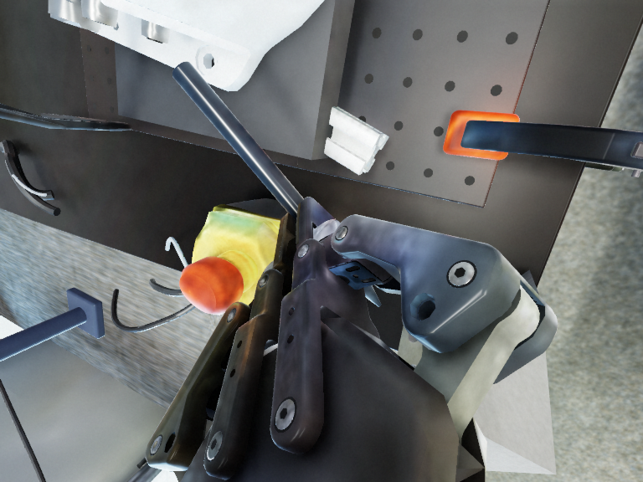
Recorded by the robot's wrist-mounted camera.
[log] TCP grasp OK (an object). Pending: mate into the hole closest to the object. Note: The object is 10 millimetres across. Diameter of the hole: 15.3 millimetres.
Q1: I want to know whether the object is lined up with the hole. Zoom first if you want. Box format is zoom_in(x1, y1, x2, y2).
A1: zoom_in(330, 270, 440, 380)
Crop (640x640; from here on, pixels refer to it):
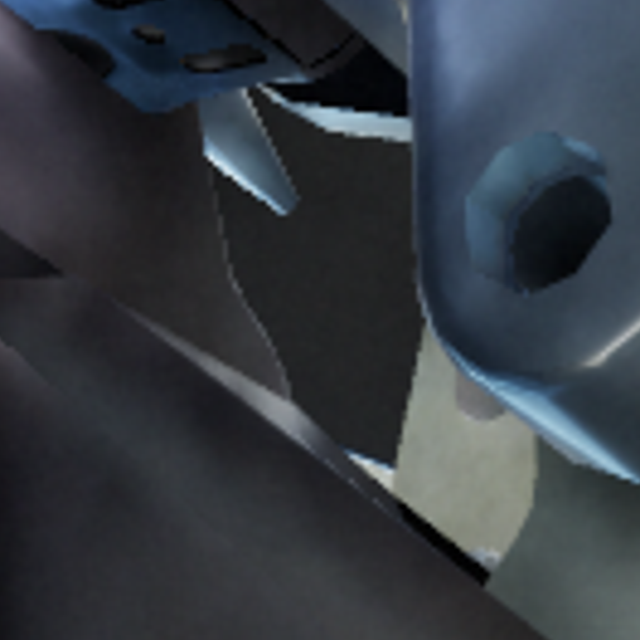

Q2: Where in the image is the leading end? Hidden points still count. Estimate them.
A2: [290, 206]

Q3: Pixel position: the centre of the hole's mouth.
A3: [508, 338]

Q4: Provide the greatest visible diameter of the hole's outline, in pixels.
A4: 181

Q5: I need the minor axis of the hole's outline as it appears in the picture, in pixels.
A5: 84

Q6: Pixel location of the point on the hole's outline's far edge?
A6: [472, 318]

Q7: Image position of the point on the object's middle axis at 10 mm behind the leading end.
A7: [220, 122]

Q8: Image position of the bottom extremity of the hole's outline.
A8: [466, 420]

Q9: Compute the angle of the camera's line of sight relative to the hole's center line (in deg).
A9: 64

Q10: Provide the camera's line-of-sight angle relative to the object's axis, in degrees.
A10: 66

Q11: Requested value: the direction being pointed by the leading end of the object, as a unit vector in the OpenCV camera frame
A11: [0.64, 0.75, 0.16]

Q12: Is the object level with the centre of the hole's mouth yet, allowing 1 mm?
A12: no

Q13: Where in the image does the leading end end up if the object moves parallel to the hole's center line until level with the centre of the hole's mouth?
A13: [486, 315]

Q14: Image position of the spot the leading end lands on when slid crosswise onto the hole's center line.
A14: [305, 226]

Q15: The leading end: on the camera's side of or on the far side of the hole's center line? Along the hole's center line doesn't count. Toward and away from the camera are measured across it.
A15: far side

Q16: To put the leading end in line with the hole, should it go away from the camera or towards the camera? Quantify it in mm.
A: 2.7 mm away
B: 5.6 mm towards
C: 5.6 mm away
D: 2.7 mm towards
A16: B

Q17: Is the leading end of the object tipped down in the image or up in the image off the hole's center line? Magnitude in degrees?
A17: 20° down

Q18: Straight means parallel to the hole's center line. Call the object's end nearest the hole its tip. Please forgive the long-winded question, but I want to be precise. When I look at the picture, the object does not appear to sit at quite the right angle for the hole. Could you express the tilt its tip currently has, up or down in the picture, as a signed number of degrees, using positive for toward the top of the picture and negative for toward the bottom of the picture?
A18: -20°
